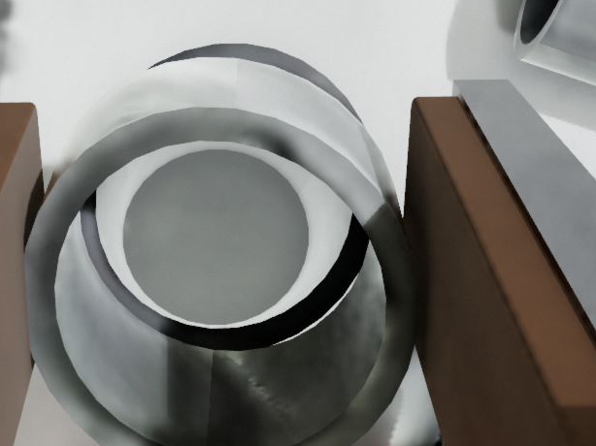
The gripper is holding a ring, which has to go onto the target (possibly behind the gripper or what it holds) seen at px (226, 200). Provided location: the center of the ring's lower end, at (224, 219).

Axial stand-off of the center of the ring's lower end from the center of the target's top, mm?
Unclear when looking along the axis: about 0 to 11 mm. A look from the side would settle it.
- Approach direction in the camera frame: [-0.05, -0.01, 1.00]
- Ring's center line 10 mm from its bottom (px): (223, 261)

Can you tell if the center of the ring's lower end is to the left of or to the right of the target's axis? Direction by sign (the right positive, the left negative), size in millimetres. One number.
-0.5

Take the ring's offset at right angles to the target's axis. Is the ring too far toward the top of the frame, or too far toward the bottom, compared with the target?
Too far toward the bottom

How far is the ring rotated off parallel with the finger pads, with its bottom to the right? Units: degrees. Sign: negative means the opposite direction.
0.5
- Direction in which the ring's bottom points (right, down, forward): [0.02, -0.36, 0.93]

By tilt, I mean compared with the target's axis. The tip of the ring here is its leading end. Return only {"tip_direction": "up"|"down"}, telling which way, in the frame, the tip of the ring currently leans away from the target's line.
{"tip_direction": "up"}
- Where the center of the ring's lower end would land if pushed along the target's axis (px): (220, 223)

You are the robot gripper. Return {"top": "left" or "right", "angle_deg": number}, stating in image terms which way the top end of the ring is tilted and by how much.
{"top": "left", "angle_deg": 3.8}
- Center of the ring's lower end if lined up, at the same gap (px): (230, 194)
